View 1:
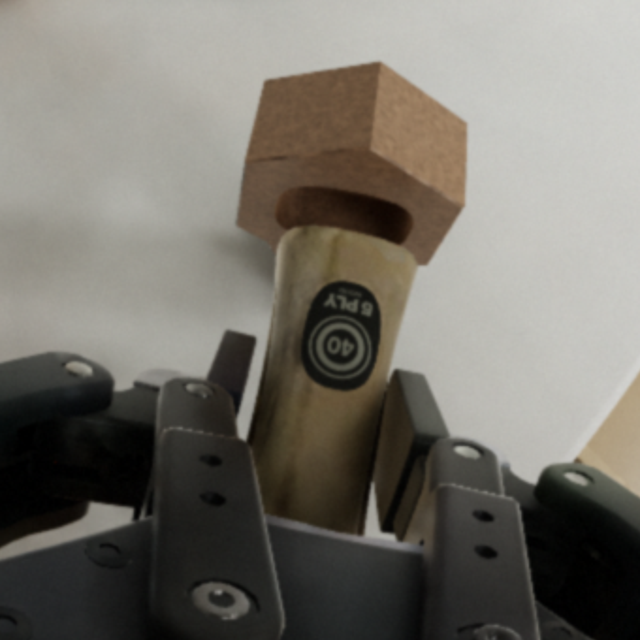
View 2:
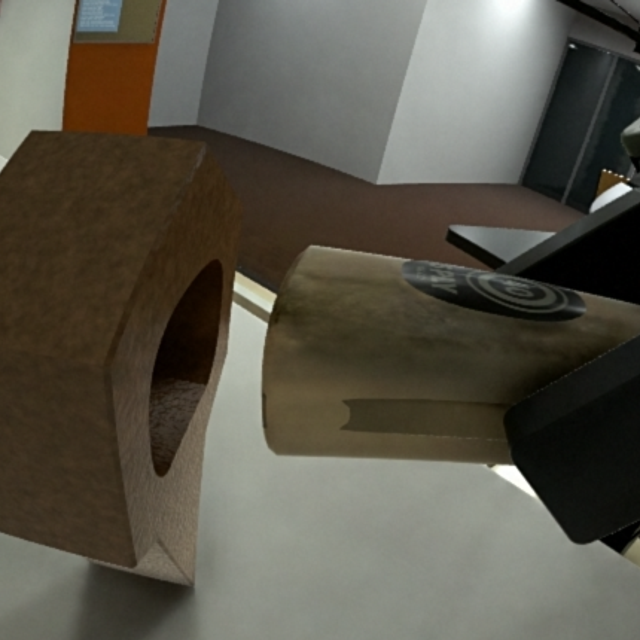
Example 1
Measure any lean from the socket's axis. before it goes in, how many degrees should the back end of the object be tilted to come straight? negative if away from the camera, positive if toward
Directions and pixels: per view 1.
-8°

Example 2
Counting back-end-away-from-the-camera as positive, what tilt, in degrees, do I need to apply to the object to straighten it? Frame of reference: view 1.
8 degrees

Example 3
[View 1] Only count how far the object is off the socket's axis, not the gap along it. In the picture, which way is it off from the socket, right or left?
right

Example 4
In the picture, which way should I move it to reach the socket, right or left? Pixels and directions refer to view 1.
left

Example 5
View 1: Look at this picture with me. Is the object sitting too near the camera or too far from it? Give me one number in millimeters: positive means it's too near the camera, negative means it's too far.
+4.7 mm

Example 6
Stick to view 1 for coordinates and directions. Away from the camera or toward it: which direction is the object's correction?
Away from the camera.

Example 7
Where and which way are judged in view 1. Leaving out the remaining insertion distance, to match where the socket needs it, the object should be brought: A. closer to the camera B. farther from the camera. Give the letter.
B

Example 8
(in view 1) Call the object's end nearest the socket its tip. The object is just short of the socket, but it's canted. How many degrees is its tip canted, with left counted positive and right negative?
-2°

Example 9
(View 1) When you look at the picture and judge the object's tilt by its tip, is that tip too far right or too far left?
The tip is too far right.
